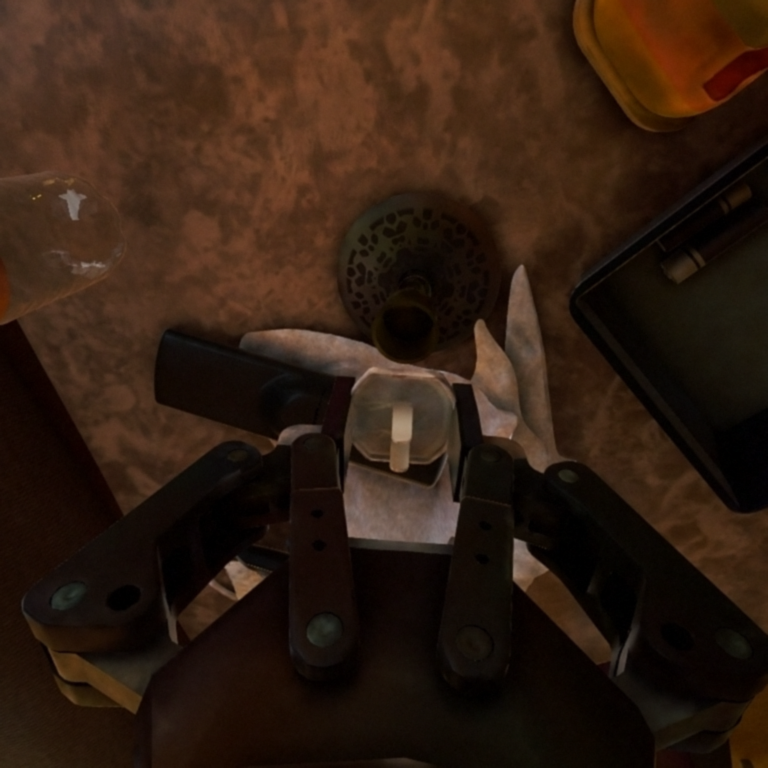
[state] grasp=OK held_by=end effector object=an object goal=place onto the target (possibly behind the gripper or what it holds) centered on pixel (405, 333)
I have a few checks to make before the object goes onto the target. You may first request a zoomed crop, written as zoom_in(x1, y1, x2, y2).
zoom_in(250, 220, 490, 460)
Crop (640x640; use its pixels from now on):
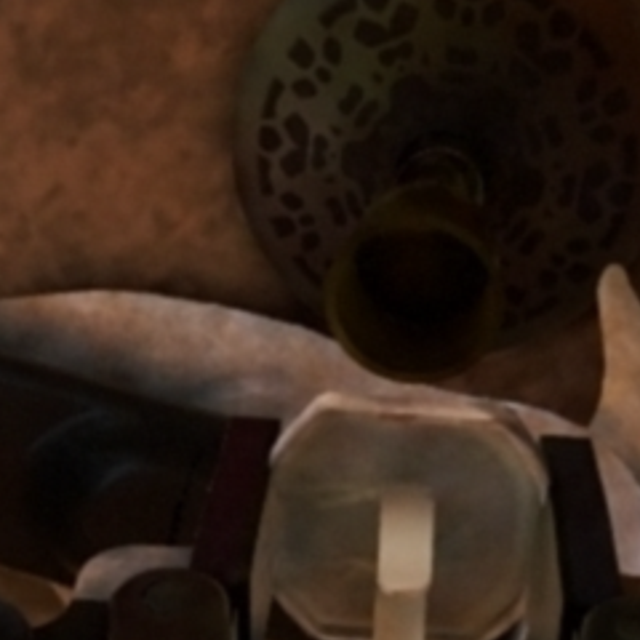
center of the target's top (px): (414, 301)
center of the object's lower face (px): (405, 520)
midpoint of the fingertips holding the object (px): (406, 488)
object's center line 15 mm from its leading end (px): (401, 607)
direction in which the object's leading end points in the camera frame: [0.06, -0.63, 0.77]
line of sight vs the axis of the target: 22 degrees
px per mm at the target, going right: 6.2
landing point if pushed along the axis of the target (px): (437, 336)
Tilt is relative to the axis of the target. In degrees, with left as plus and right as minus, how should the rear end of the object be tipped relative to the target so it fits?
+5°
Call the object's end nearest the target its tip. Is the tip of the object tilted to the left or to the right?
The tip is tilted to the left.
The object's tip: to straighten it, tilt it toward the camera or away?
Away, by 12°.
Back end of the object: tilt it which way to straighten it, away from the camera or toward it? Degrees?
Toward the camera, 12°
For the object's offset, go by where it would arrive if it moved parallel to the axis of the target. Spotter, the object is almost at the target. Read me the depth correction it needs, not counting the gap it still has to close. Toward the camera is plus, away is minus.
+5 mm
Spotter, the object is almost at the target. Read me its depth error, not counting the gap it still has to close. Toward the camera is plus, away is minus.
-5 mm
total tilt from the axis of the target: 13 degrees
